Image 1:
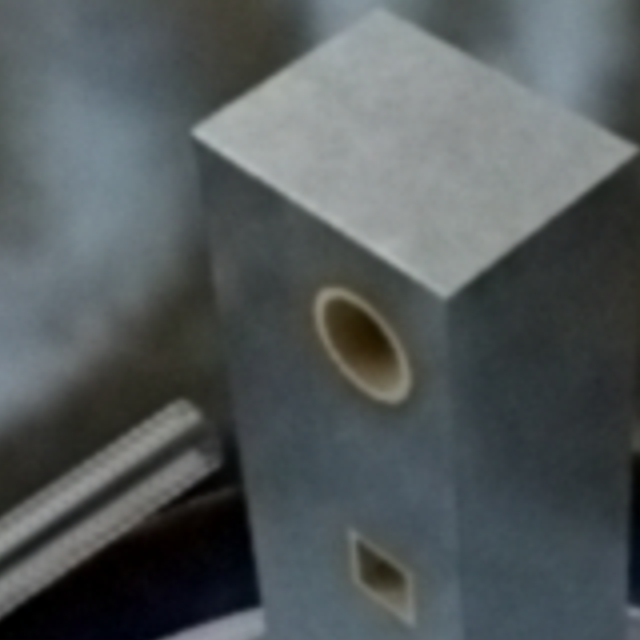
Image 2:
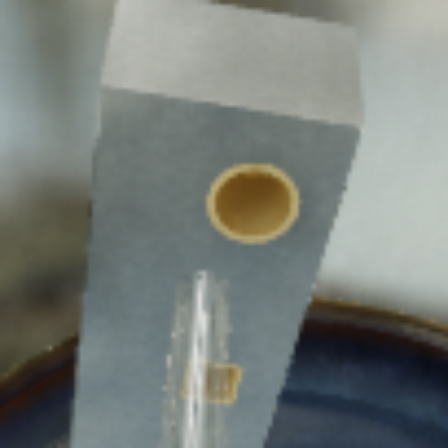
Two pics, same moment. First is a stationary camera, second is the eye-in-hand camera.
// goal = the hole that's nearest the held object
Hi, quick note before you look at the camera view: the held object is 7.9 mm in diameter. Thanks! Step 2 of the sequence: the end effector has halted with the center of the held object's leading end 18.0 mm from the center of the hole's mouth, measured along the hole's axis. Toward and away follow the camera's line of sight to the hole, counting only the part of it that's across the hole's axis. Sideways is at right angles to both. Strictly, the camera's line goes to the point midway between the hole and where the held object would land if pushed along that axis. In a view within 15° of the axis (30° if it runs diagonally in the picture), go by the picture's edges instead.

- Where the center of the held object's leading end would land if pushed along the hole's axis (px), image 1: (322, 340)
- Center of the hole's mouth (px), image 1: (361, 345)
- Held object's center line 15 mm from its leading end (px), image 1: (85, 509)
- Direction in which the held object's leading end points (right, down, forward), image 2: [0.07, -0.73, 0.68]
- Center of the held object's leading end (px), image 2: (203, 293)
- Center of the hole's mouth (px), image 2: (253, 204)
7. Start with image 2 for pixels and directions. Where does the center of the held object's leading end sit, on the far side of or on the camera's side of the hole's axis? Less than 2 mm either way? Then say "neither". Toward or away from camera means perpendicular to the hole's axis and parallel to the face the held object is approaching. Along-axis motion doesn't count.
Far side
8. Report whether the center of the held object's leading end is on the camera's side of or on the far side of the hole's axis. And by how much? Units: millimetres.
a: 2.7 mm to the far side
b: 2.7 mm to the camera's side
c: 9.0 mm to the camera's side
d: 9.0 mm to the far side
a
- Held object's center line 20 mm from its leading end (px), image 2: (196, 385)
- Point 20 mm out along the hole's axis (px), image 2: (251, 289)
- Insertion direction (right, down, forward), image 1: [0.72, -0.48, 0.50]
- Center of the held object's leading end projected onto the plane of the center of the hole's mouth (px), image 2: (208, 217)
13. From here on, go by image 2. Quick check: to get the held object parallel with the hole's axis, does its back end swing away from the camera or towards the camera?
Away
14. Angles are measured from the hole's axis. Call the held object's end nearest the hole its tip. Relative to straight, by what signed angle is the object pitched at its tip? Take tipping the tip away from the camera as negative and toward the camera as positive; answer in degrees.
-4°
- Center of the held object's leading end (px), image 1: (198, 433)
